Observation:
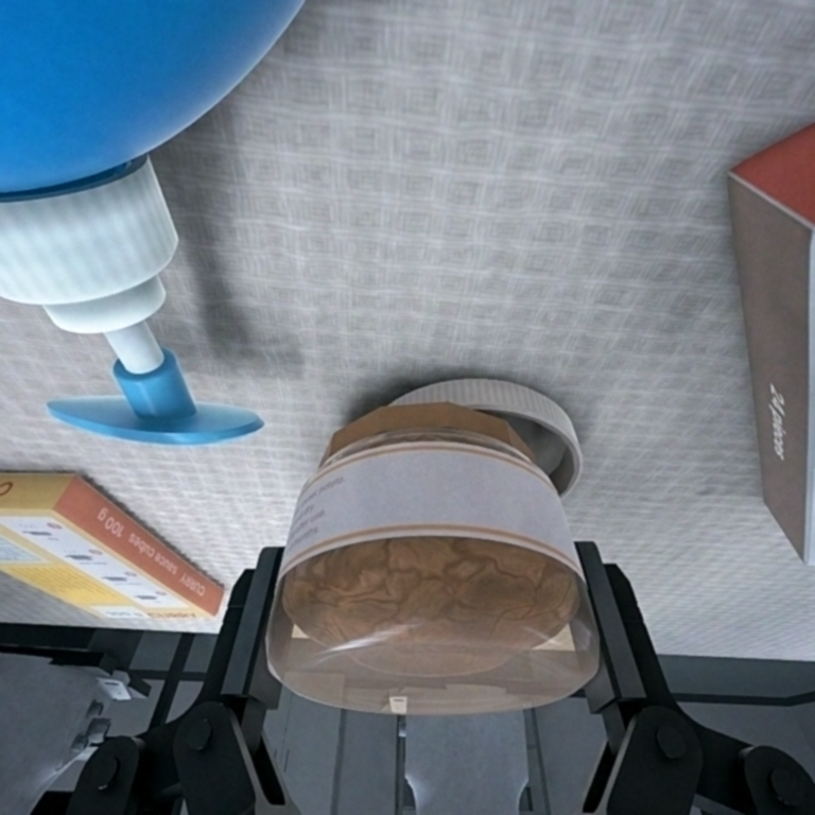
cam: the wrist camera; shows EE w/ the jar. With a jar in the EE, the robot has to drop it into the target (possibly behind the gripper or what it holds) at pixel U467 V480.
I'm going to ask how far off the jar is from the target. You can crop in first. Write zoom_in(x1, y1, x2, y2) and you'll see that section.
zoom_in(130, 260, 610, 740)
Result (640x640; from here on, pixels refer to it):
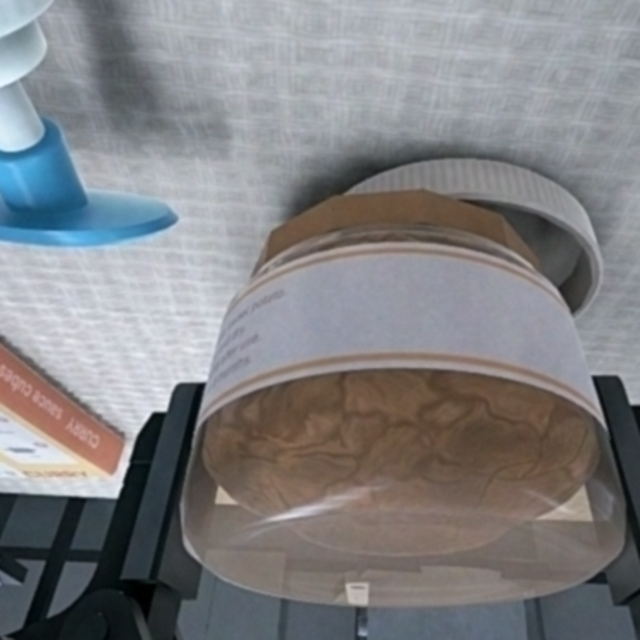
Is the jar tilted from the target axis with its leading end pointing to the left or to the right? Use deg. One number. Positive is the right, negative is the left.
-0.5
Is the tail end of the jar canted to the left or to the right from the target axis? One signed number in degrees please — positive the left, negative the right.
-0.5
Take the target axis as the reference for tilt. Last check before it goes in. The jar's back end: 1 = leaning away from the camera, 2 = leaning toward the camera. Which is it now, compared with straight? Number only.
2
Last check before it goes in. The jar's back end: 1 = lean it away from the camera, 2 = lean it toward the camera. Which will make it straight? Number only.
1
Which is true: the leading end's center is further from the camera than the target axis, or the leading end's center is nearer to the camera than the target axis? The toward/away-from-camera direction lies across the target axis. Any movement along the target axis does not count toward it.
Nearer
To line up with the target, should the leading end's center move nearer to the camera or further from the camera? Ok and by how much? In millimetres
9.4 mm further
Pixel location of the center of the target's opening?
(449, 294)
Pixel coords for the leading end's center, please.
(393, 291)
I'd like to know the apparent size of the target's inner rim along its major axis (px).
280
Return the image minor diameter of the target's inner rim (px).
155
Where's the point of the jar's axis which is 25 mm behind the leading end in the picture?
(395, 378)
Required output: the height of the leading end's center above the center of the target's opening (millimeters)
4.5
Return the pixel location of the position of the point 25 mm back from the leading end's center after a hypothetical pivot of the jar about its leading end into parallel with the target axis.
(394, 380)
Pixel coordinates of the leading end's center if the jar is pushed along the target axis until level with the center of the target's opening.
(393, 277)
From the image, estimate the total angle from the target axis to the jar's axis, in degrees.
2.6
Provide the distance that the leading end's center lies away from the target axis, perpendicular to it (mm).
18.0
